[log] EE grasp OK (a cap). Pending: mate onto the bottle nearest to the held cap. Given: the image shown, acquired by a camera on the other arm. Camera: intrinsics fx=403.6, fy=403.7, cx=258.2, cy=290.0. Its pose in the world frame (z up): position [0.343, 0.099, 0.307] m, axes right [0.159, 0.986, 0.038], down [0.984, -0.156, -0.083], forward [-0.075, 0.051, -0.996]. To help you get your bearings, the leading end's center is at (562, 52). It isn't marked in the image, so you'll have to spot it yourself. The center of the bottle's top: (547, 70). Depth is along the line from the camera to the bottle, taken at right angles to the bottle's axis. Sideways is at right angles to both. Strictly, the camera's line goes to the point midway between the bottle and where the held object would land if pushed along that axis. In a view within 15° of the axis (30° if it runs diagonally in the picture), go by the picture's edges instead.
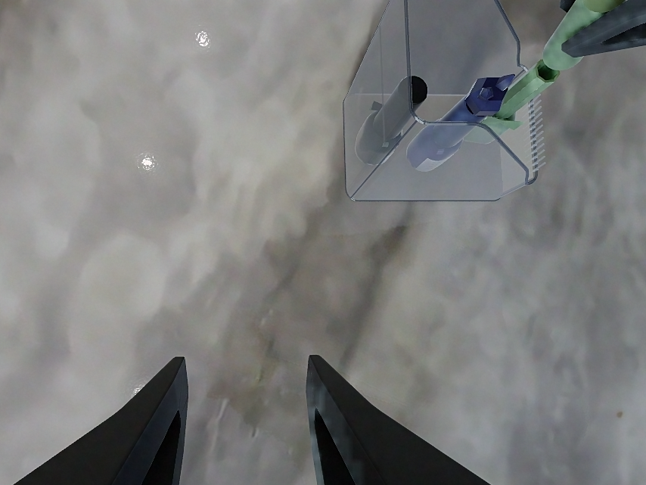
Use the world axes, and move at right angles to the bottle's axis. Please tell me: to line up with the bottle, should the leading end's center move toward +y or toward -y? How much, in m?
+y, 0.0021 m
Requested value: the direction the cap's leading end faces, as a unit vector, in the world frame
[-0.01, 0.35, -0.94]
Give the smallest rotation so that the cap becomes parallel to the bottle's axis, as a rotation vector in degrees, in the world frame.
[-20, -1, 0]
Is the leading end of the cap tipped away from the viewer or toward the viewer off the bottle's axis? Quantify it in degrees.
away, 18°
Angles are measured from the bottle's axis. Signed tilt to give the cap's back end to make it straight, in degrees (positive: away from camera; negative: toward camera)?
+18°
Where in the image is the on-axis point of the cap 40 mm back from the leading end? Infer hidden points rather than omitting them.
(597, 4)
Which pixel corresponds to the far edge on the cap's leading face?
(578, 37)
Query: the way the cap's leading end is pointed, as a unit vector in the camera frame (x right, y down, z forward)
[0.31, 0.01, 0.95]
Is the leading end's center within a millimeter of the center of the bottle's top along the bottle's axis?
no
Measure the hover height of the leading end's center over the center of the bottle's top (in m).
0.0148 m
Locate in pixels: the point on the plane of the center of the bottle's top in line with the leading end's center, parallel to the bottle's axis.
(543, 68)
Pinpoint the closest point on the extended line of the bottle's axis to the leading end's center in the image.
(566, 54)
